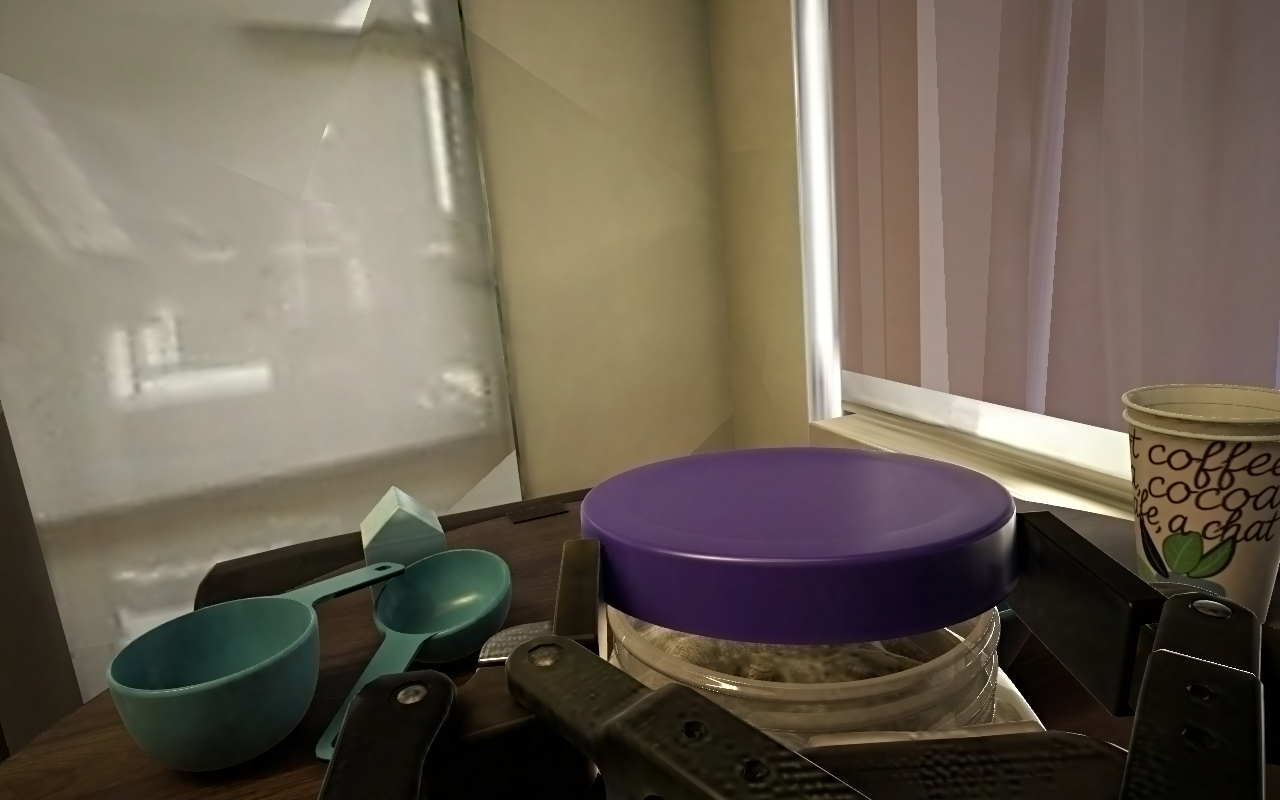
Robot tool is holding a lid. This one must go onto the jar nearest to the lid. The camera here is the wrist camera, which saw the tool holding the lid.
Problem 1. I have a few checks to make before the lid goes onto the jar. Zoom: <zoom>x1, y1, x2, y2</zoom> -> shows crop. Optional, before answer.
<zoom>370, 80, 1090, 800</zoom>
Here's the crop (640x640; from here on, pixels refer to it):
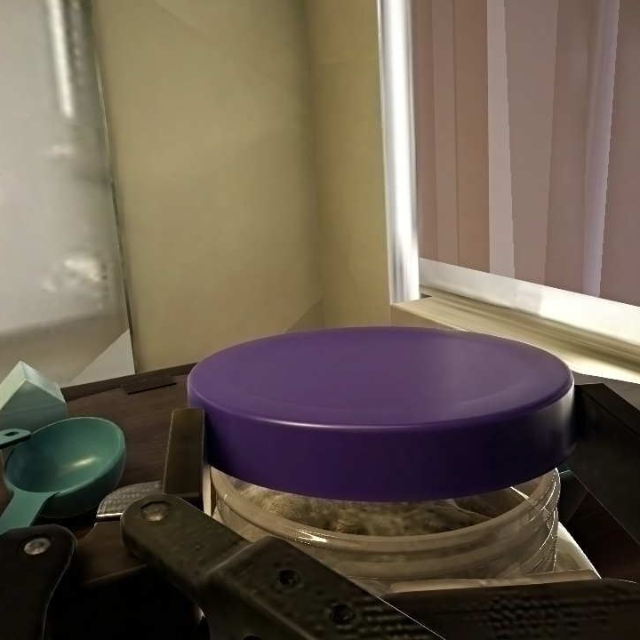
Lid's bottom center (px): [372, 418]
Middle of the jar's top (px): [377, 444]
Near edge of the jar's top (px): [382, 539]
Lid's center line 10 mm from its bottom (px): [370, 380]
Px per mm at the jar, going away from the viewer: 1.7
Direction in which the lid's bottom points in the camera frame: [0.06, 0.99, 0.14]
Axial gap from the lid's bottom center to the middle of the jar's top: 7.8 mm
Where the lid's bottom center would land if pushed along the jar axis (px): [373, 446]
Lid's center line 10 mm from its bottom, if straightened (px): [370, 381]
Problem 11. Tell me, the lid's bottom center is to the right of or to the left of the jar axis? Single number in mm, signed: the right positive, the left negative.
-1.1
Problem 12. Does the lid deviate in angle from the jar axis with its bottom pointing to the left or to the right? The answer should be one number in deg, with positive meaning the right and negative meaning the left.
0
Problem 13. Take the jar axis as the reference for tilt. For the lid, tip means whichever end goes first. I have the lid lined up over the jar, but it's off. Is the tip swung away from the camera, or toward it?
Toward the camera.
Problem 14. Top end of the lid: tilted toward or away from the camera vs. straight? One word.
away
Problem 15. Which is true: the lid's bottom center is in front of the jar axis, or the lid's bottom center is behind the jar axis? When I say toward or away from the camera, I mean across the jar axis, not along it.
In front
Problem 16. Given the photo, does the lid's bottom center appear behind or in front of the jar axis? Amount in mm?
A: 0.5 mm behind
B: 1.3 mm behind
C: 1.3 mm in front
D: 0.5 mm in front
C
